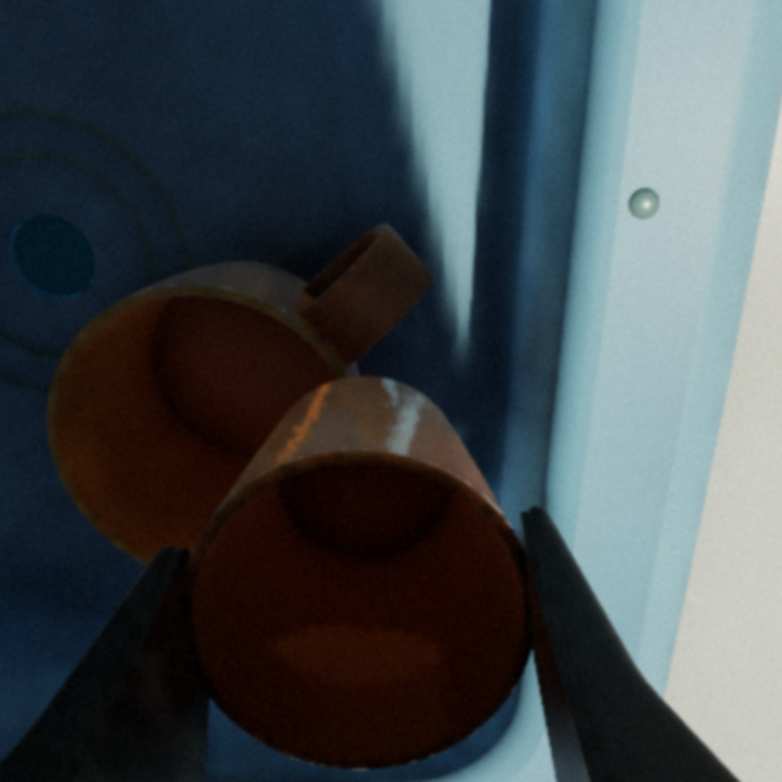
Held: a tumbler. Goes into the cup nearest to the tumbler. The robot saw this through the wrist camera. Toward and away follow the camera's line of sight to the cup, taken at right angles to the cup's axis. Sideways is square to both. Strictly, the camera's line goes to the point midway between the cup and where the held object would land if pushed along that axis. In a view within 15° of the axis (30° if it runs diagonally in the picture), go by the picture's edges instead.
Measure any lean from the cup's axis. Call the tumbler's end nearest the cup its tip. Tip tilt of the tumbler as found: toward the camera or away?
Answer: As found, the tip is tilted 8° away from the camera.
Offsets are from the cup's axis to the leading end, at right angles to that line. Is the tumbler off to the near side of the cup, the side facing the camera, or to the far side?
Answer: near
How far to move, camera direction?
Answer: 18.3 mm away from the camera.
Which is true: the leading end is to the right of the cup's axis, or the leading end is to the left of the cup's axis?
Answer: Right
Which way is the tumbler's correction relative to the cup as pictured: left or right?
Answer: Left
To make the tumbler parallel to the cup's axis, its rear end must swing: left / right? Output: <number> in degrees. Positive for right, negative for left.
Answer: -2
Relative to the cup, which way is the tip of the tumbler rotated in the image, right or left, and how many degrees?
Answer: Left, 2 degrees
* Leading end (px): (365,468)
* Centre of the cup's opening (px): (207,446)
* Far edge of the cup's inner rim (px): (167,567)
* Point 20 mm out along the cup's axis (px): (180,497)
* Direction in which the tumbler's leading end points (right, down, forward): [-0.02, -0.40, 0.92]
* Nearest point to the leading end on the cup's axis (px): (176,505)
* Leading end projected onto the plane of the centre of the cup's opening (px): (378,411)
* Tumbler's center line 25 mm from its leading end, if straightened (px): (348,547)
